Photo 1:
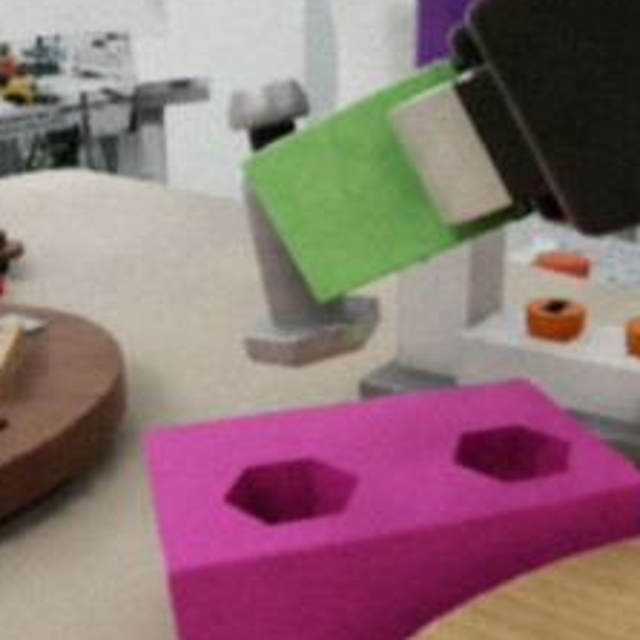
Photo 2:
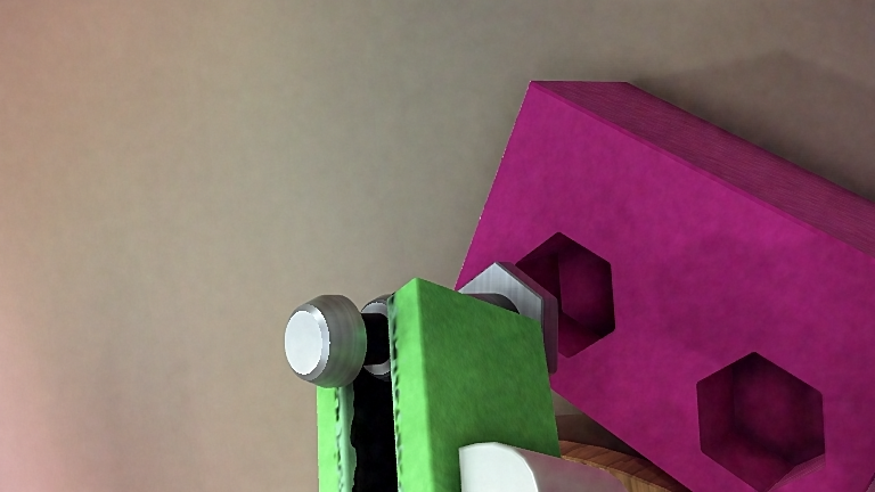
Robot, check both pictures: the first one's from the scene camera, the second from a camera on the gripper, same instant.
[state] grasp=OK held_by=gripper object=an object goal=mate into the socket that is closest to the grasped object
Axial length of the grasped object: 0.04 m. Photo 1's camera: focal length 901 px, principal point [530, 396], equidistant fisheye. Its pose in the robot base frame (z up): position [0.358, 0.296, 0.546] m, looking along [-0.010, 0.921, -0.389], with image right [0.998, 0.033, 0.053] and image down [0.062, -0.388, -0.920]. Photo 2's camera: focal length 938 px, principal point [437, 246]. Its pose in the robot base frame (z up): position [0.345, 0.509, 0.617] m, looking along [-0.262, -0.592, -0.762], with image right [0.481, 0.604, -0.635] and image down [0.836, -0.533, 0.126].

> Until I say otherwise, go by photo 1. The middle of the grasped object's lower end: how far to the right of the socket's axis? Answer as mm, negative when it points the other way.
5

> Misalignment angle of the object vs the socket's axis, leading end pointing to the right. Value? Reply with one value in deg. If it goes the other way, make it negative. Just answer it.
11

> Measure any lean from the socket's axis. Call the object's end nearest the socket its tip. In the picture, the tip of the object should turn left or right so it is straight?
left

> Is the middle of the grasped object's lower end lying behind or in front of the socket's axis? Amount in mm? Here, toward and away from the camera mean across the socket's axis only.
3 mm behind

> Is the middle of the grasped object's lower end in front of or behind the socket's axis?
Behind
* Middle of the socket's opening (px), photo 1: [291, 489]
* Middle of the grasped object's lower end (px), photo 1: [317, 344]
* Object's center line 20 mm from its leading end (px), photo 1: [289, 217]
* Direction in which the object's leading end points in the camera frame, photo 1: [0.14, 0.91, 0.39]
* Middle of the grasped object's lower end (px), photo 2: [514, 331]
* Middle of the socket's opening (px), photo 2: [563, 295]
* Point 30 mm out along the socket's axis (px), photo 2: [459, 328]
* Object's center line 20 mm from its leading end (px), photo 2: [420, 336]
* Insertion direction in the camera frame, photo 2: [0.63, -0.13, 0.76]
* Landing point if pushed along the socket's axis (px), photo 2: [591, 305]
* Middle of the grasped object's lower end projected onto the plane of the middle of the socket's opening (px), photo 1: [323, 479]

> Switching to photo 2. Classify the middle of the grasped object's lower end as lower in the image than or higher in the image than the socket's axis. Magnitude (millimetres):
3 mm lower
